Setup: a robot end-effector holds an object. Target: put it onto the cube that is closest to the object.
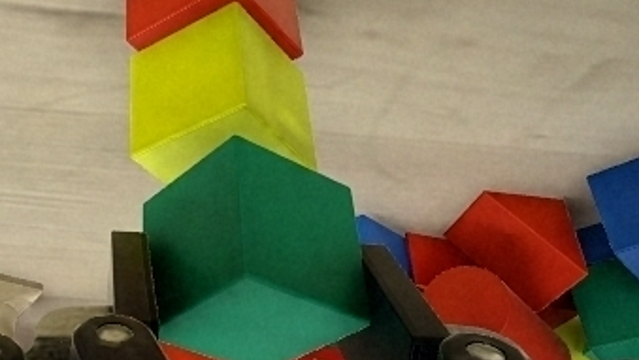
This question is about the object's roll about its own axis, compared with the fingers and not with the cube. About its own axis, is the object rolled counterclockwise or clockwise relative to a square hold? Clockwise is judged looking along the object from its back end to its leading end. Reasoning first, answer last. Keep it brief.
Across its leading end, its midline runs from (185, 169) to (299, 218)
Square in the fingers, that would run from (169, 190) to (318, 198)
So it's rolled about 31° clockwise
Answer: clockwise
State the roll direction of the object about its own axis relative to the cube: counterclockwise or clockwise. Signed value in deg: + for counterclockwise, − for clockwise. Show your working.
Across its leading end, its midline runs from (185, 169) to (299, 218)
Matched to the cube, that would run from (202, 159) to (282, 226)
So it's rolled about 17° counterclockwise
Answer: +17
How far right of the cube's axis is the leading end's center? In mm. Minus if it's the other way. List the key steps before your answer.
Leading end at (244, 194), cube at (225, 166)
Gap along the axis ≈ 11.5 mm
Pushed straight on, it lands at (240, 148)
Its miss has a component of 16.7 px right
Scale that way ≈ 4.85 px/mm
Offset = 16.7 / 4.85 = 3.4 mm
Answer: +3.4
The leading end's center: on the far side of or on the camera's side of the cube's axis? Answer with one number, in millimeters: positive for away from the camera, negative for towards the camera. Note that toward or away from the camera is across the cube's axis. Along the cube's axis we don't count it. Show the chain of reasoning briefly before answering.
Leading end at (244, 194), cube at (225, 166)
Gap along the axis ≈ 11.5 mm
Pushed straight on, it lands at (240, 148)
Its miss has a component of 17.6 px towards the camera
Scale that way ≈ 2.79 px/mm
Offset = 17.6 / 2.79 = 6.3 mm
Answer: -6.3
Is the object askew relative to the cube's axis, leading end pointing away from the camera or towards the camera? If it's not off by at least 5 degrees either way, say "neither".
neither
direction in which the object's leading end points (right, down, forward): [0.03, -0.81, 0.59]
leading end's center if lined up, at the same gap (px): (228, 212)
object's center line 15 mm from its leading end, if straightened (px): (249, 261)
